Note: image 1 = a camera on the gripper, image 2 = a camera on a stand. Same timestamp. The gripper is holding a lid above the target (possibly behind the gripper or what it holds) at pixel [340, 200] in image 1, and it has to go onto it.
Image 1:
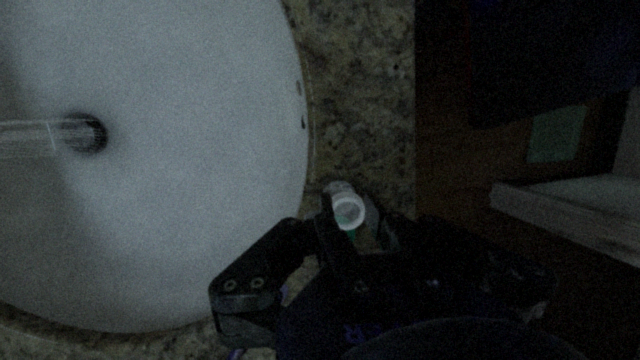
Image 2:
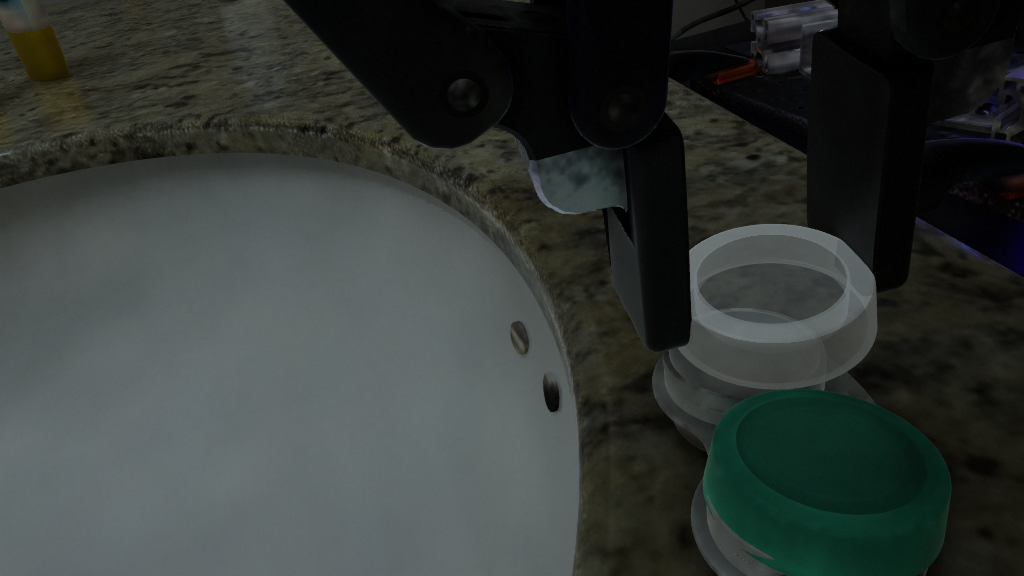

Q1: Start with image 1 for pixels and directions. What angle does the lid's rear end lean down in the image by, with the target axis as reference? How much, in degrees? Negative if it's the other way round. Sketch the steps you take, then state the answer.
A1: Leading end at [345, 209]
10 mm back along its center line: [347, 215]
If it were straight, that would be at [348, 213]
The difference has a component of 1.4 px down in the image
At about 1.19 px/mm, that's 1.4 / 1.19 = 1.2 mm
Its rear end leans asin(1.2 / 10) = 7° that way, so its leading end points up in the image
Answer: 7

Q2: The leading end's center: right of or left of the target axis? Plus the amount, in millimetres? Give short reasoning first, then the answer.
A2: Leading end at [345, 209], target at [340, 200]
Gap along the axis ≈ 8.7 mm
Pushed straight on, it lands at [342, 205]
Its miss has a component of 2.8 px right
Scale that way ≈ 1.14 px/mm
Offset = 2.8 / 1.14 = 2.5 mm
Answer: right, 2.5 mm

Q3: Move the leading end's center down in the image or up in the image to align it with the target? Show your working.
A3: Leading end at [345, 209], target at [340, 200]
Gap along the axis ≈ 8.7 mm
Pushed straight on, it lands at [342, 205]
Its miss has a component of 5.3 px down in the image
Scale that way ≈ 1.1 px/mm
Offset = 5.3 / 1.1 = 4.8 mm
Answer: up

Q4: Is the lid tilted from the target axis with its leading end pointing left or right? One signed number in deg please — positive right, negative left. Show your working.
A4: Leading end at [345, 209]
10 mm back along its center line: [347, 215]
If it were straight, that would be at [348, 213]
The difference has a component of 0.8 px left
At about 1.25 px/mm, that's 0.8 / 1.25 = 0.6 mm
Its rear end leans asin(0.6 / 10) = 3° that way, so its leading end points right
Answer: 3
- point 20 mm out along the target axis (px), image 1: [345, 208]
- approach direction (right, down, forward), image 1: [-0.13, -0.24, 0.96]
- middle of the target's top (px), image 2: [742, 349]
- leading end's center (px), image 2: [769, 319]
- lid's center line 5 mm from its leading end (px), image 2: [769, 295]
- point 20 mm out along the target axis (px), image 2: [743, 247]
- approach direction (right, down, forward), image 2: [0.14, 0.85, 0.51]
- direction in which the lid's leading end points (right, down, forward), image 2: [0.19, 0.78, 0.60]
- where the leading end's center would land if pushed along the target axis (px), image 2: [768, 362]

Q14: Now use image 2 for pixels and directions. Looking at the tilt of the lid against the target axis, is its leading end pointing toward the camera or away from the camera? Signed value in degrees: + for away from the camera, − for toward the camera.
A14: 7

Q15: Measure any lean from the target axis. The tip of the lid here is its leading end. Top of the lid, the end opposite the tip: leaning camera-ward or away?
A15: Camera-ward
